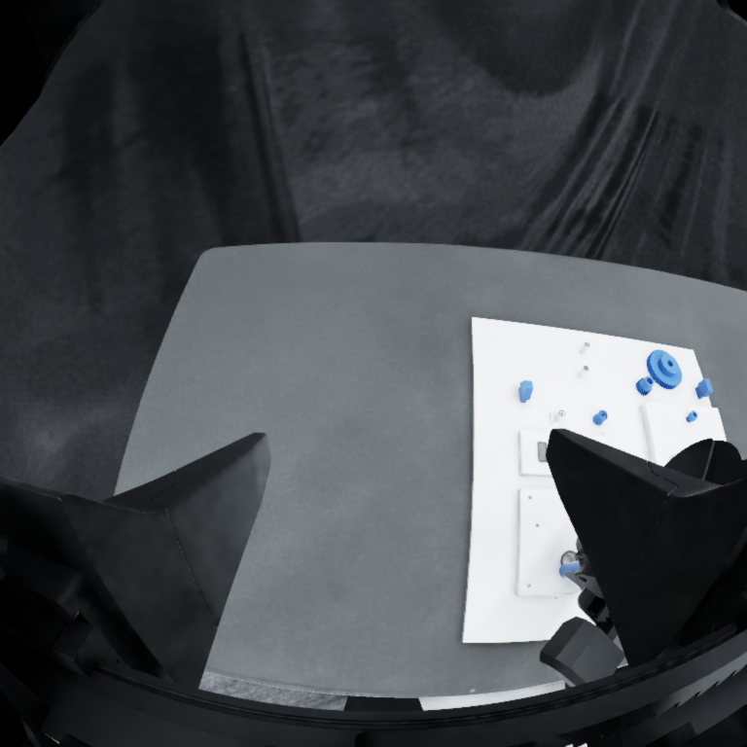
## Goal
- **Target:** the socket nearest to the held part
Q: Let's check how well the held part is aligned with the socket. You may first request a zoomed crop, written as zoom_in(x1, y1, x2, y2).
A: zoom_in(520, 520, 620, 620)
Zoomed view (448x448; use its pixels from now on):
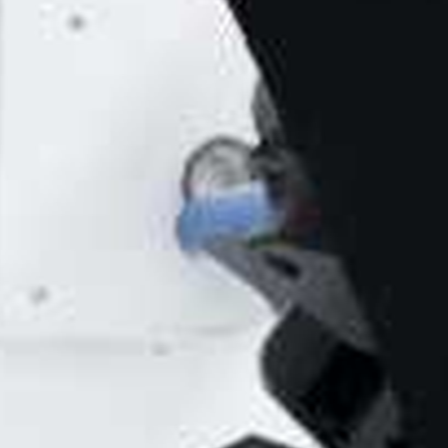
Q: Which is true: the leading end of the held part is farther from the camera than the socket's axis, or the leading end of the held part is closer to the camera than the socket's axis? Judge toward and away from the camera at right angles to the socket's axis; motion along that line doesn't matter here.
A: Closer
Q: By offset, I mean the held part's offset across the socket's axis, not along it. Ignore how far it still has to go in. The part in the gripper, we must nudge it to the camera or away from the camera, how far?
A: Away from the camera, 7 mm.
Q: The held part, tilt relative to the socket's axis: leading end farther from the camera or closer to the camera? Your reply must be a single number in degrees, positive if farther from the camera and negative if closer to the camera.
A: +1
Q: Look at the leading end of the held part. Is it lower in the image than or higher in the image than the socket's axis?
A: Lower
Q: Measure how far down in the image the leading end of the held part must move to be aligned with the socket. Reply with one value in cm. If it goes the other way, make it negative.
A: -0.9
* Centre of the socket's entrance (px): x=224, y=183
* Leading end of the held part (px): x=206, y=227
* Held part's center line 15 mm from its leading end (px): x=236, y=223
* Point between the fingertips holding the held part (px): x=235, y=222
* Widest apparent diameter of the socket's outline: 73 px
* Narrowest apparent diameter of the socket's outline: 64 px
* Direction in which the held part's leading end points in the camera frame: [0.03, 0.52, 0.85]
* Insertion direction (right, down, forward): [0.01, 0.53, 0.85]
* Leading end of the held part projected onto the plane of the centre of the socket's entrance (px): x=203, y=228
